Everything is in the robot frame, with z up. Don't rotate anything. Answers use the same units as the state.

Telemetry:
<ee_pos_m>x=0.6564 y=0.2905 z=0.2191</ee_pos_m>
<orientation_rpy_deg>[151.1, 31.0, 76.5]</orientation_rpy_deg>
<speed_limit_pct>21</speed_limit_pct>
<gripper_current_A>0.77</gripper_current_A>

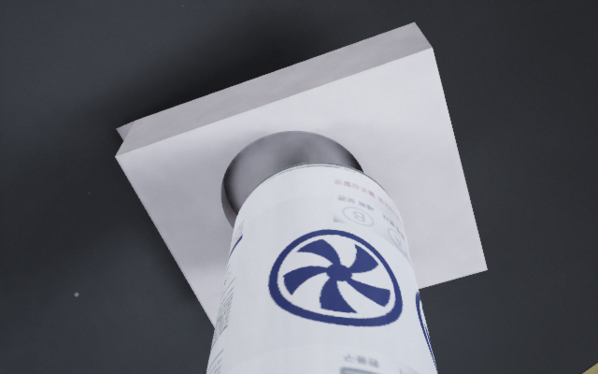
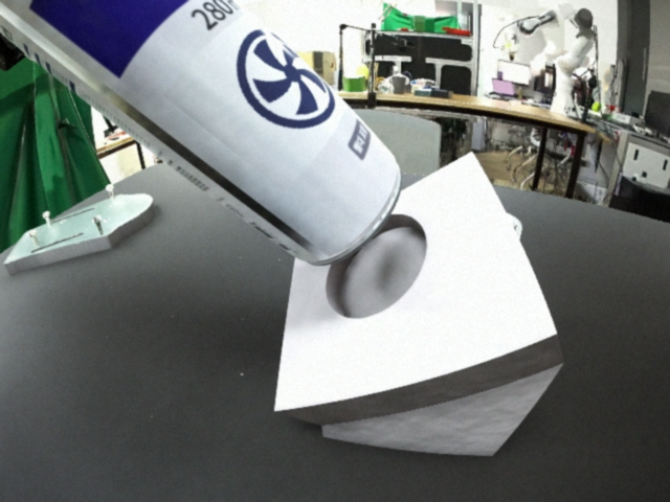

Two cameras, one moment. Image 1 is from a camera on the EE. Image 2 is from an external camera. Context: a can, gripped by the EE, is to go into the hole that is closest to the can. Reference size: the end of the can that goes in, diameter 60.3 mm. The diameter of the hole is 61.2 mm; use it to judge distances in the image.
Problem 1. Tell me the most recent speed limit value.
21%

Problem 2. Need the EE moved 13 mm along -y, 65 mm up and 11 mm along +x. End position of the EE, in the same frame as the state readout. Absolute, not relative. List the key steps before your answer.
Now at x=0.6564 y=0.2905 z=0.2191
Move by x=0.0110 y=-0.0130 z=0.0650
x: 0.6564 + 0.0110 = 0.6674
y: 0.2905 - 0.0130 = 0.2775
z: 0.2191 + 0.0650 = 0.2841
Final answer: x=0.6674 y=0.2775 z=0.2841
